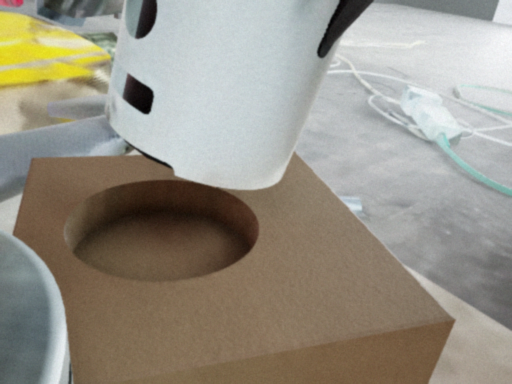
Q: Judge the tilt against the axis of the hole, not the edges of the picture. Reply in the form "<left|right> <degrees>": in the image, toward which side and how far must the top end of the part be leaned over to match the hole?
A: left 12

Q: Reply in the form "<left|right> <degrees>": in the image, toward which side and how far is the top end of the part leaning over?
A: right 12

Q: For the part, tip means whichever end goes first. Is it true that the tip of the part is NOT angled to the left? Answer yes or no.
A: no

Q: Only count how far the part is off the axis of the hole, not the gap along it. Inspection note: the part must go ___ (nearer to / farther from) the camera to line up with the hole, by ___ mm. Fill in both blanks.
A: Nearer to, 11.0 mm

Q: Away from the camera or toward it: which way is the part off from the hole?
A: away

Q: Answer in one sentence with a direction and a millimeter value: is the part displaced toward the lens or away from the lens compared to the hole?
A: It is displaced 11.0 mm away from the lens.

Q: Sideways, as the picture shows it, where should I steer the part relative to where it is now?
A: Further left

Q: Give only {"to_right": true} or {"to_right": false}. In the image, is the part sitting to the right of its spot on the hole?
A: {"to_right": true}
